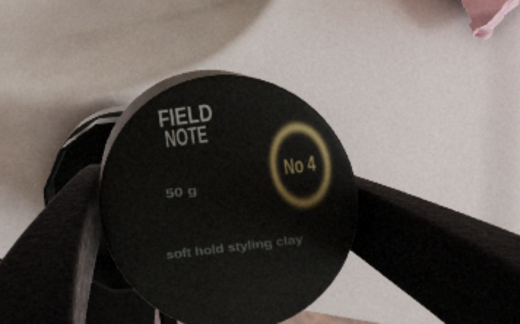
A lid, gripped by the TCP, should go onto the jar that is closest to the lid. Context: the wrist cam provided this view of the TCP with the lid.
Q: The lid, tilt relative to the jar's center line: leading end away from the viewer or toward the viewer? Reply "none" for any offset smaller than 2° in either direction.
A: Toward

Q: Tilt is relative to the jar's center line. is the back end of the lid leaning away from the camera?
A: yes

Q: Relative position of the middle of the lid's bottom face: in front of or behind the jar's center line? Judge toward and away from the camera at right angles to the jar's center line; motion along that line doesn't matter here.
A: In front

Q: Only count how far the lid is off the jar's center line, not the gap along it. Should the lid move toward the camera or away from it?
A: away
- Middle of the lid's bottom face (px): (210, 178)
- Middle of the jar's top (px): (125, 205)
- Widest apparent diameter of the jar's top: 174 px
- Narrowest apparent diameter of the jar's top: 164 px
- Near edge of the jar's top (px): (100, 123)
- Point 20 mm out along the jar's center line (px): (126, 226)
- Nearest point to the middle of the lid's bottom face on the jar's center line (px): (126, 228)
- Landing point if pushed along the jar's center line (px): (197, 162)
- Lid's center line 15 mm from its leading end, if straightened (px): (221, 194)
